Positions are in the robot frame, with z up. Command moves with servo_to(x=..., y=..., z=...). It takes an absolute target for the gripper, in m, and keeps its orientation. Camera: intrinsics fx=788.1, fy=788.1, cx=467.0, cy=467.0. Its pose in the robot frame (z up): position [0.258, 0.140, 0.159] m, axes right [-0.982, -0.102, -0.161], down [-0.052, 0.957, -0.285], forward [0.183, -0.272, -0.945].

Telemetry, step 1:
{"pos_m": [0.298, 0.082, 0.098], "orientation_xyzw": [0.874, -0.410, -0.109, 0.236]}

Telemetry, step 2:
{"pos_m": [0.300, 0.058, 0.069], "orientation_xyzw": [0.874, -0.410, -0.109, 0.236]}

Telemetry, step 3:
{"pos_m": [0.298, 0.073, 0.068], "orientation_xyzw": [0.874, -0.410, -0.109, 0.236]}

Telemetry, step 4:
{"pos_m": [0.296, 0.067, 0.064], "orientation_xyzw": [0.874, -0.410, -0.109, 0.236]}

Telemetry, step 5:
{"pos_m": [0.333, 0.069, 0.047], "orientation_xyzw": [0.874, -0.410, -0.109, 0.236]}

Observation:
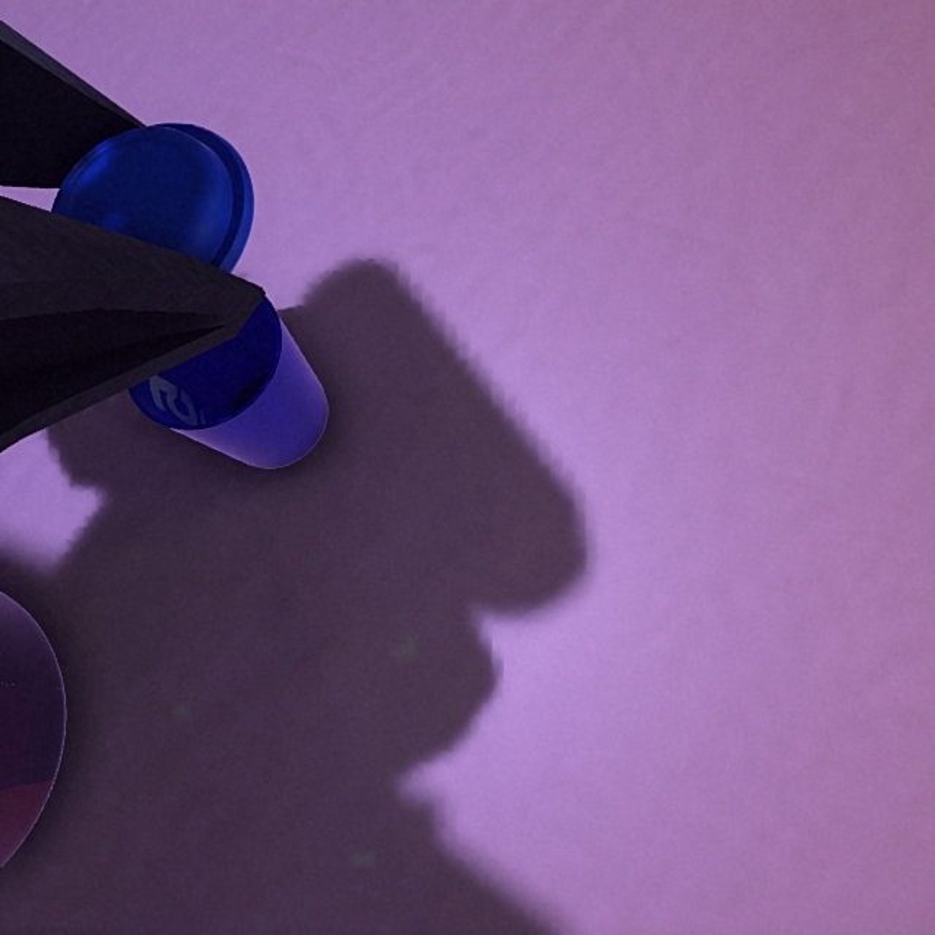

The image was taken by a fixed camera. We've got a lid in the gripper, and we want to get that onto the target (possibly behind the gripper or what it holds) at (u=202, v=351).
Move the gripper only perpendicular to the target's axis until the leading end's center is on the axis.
servo_to(x=0.330, y=0.083, z=0.047)

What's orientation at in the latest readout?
[0.874, -0.410, -0.109, 0.236]

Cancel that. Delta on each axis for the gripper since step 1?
[0.035, -0.013, -0.051]
